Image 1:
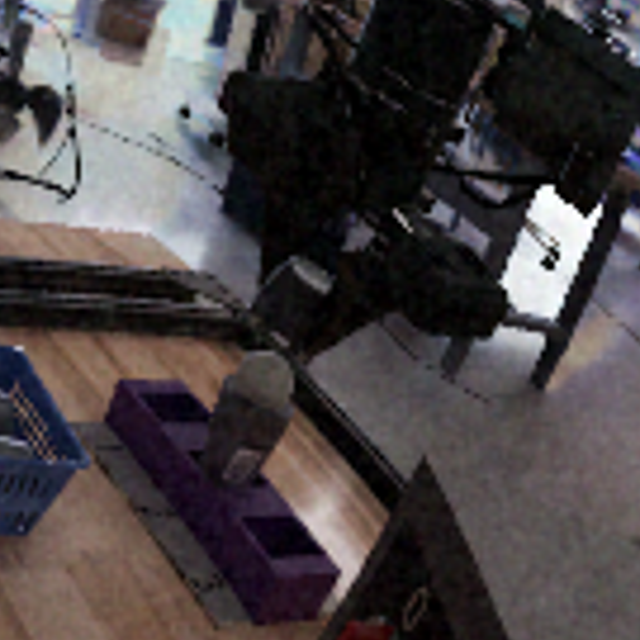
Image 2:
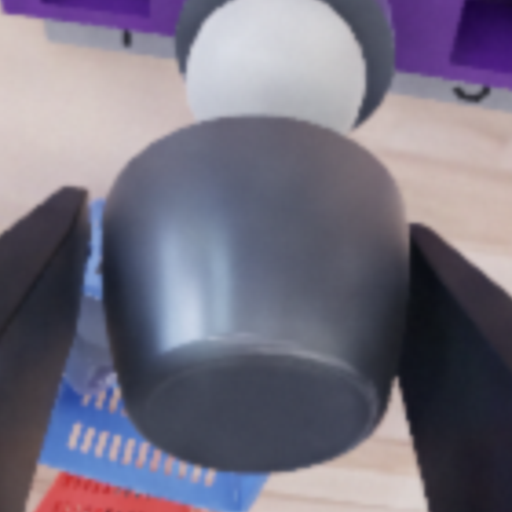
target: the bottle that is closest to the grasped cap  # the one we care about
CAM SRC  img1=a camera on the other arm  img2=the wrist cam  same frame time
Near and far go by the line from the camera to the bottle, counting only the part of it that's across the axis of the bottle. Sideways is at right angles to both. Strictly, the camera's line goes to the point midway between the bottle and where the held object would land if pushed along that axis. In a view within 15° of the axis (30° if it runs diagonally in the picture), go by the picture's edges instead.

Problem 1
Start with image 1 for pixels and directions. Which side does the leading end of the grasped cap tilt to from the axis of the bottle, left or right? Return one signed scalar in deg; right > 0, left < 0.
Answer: -7
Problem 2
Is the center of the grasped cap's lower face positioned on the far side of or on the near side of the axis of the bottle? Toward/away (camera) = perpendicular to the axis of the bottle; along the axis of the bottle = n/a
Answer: near side
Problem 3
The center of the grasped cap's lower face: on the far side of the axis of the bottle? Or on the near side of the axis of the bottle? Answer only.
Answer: near side
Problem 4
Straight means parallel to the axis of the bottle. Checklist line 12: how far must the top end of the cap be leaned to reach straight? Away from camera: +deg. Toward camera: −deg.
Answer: 5°
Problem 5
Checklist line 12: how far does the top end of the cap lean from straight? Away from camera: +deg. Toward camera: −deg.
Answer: -5°
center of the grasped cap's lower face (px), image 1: (289, 321)
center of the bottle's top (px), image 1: (275, 355)
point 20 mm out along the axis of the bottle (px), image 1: (287, 324)
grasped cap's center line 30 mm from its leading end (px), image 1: (313, 277)
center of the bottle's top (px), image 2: (262, 130)
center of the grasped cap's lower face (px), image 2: (254, 238)
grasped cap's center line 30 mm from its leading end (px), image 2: (257, 413)
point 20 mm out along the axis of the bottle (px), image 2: (244, 208)
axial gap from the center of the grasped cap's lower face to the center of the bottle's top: 23.2 mm
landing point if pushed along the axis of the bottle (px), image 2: (274, 144)
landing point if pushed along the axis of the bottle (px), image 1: (274, 358)
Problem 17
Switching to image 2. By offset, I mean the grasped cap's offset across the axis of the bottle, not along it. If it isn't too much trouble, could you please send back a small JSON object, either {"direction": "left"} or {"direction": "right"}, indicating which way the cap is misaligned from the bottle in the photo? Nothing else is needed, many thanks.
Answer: {"direction": "right"}
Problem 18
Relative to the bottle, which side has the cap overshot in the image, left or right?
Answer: Right
